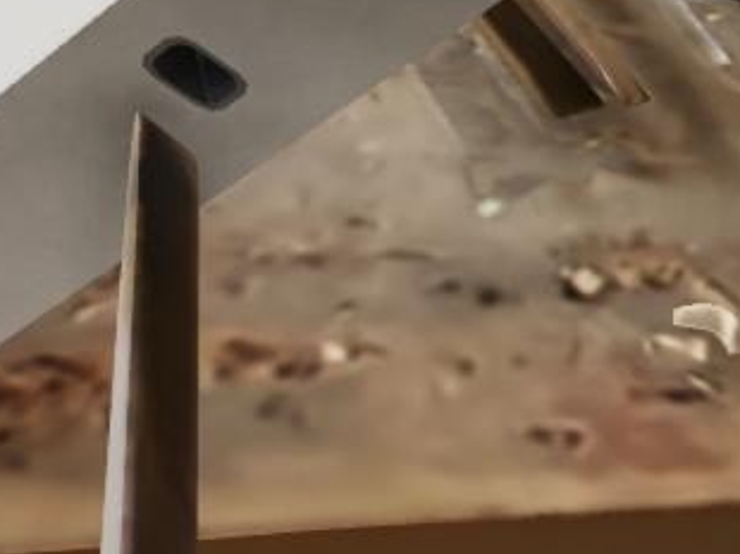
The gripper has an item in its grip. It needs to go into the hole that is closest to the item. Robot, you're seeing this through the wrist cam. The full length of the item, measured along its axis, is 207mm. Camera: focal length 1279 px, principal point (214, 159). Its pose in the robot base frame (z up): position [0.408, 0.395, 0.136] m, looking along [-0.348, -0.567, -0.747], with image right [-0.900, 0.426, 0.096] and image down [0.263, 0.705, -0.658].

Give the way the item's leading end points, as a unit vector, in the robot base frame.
[-0.43, -0.90, 0.00]
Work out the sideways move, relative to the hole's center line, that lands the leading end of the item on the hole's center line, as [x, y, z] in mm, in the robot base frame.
[-4.1, 1.1, 0.3]
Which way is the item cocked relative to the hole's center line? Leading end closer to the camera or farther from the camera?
Farther
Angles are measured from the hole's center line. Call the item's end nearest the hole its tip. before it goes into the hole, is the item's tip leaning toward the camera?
no
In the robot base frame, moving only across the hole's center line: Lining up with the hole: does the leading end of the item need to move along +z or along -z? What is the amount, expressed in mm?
0 mm
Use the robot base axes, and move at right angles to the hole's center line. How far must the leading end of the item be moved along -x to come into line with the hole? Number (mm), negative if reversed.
+4
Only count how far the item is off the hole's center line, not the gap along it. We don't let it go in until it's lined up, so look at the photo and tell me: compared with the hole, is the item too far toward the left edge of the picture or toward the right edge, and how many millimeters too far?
Toward the left edge, 4 mm
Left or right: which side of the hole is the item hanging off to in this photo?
left
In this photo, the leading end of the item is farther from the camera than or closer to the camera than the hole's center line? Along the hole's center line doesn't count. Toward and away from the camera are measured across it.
Closer
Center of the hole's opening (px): (195, 74)
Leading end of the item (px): (167, 135)
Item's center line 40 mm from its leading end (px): (151, 504)
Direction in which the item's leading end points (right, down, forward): [0.01, -0.75, 0.66]
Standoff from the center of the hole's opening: 8 mm
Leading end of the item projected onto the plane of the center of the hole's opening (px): (155, 79)
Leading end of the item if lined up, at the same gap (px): (209, 130)
